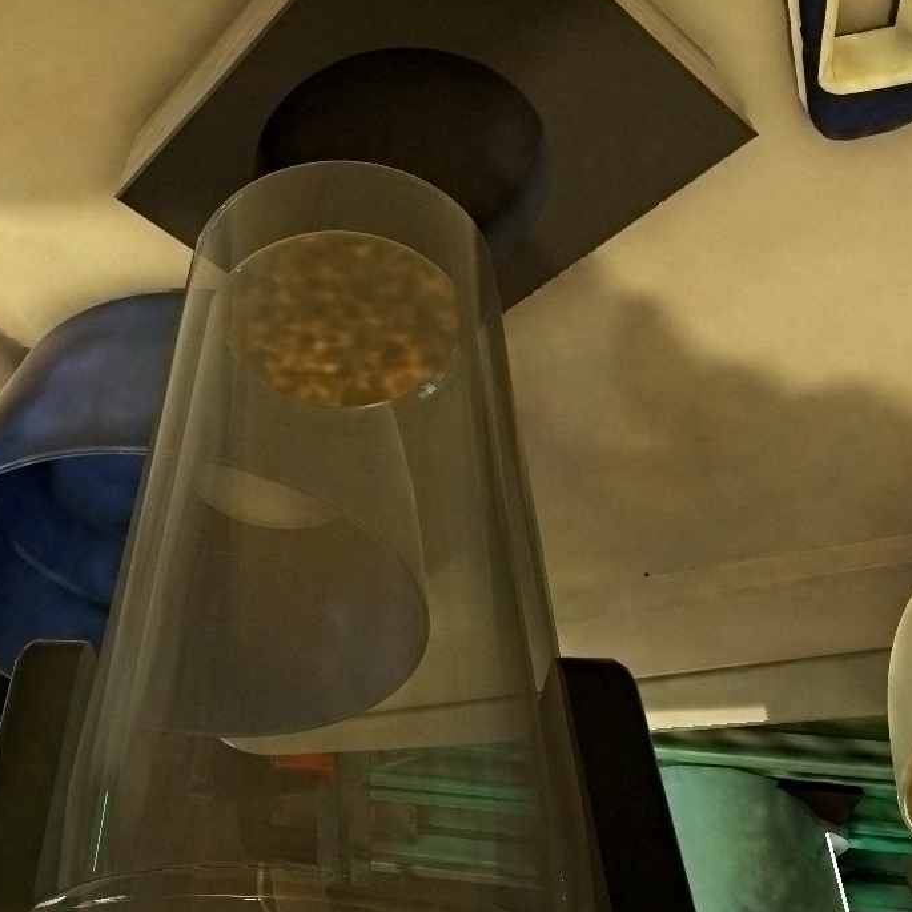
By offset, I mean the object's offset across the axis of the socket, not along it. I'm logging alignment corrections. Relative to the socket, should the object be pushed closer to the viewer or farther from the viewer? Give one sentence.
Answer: It should be pushed closer to the viewer.
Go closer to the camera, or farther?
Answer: Closer.
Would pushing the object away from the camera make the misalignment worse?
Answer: Yes
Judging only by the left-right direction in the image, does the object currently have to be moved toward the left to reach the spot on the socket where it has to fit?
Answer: No
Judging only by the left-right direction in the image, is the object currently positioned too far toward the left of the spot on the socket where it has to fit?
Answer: Yes
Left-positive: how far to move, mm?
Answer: -9.1 mm
